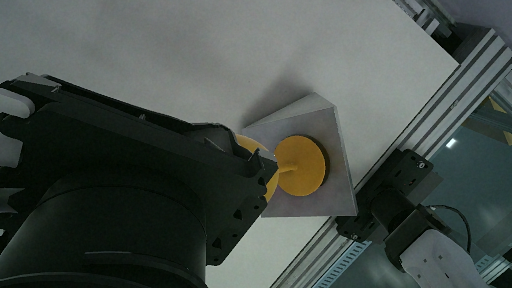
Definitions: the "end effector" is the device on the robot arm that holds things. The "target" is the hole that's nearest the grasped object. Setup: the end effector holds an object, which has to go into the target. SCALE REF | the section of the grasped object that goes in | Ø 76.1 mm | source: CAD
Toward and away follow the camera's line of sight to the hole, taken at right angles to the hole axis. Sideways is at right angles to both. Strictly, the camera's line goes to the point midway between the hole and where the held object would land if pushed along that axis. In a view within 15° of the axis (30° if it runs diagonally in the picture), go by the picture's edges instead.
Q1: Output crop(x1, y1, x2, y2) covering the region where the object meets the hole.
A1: crop(240, 120, 340, 220)
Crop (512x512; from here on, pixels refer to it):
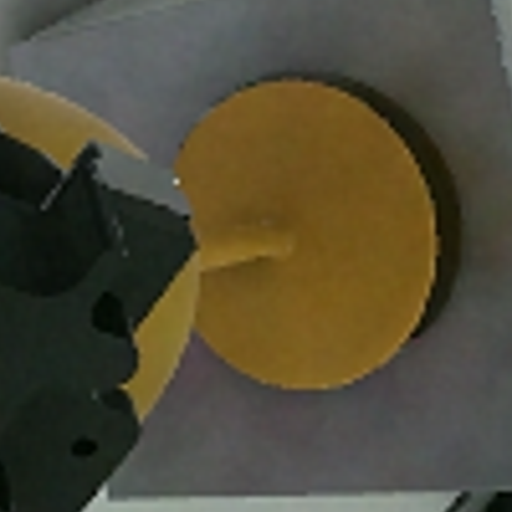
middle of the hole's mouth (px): (306, 223)
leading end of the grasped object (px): (291, 234)
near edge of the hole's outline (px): (436, 146)
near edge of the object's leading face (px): (414, 158)
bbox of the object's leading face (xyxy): [165, 80, 437, 387]
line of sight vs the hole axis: 24 degrees
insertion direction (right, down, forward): [0.49, -0.14, 0.86]
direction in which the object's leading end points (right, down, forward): [0.63, -0.02, 0.78]
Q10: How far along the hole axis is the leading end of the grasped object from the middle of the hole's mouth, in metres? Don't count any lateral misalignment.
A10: Hard to tell at this size: roughly 0.000 to 0.025 m. A closer look would help.
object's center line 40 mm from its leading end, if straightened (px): (227, 272)
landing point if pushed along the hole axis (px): (306, 225)
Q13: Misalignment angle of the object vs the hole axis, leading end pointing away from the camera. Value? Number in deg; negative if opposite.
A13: -4
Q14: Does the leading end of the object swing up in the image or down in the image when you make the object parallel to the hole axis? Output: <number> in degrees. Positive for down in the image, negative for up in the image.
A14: -10
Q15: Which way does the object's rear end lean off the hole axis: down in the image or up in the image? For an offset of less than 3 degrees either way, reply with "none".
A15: up
